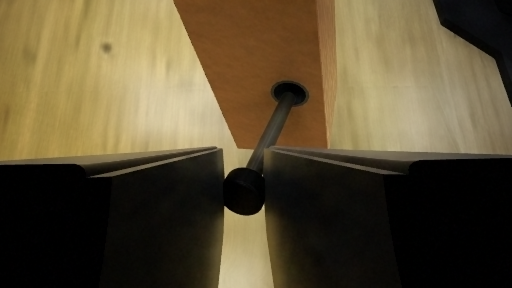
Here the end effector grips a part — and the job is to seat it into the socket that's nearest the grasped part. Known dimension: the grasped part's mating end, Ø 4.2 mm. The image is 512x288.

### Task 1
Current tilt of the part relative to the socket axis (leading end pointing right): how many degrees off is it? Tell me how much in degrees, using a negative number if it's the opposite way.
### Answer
+7

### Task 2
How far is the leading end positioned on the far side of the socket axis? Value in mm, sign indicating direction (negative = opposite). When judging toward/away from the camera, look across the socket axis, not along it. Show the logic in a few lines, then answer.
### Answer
Leading end at (289, 96), socket at (289, 94)
Gap along the axis ≈ 1.1 mm
Pushed straight in, it lands at (289, 93)
Its miss has a component of 0.6 px closer to the camera
Scale that way ≈ 2.13 px/mm
Offset = 0.6 / 2.13 = 0.3 mm
=> -0.3

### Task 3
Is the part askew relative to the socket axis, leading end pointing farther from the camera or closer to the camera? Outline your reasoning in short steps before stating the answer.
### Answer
If it were straight, the part would be seen about 50° from end-on
It's seen about 30° from end-on
Its back end leans 50 - 30 = 20° closer to the camera, so its leading end points farther from the camera
=> Farther

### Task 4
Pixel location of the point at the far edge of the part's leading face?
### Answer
(287, 102)

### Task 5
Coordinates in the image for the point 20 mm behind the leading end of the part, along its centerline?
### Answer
(272, 131)

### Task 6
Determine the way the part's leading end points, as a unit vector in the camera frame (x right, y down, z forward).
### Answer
[0.29, -0.56, 0.77]

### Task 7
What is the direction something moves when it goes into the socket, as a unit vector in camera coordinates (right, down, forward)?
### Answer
[0.21, -0.82, 0.53]

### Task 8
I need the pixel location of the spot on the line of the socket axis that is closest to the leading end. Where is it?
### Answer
(289, 97)

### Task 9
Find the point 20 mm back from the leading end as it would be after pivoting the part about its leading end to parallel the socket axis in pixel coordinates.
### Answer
(277, 150)
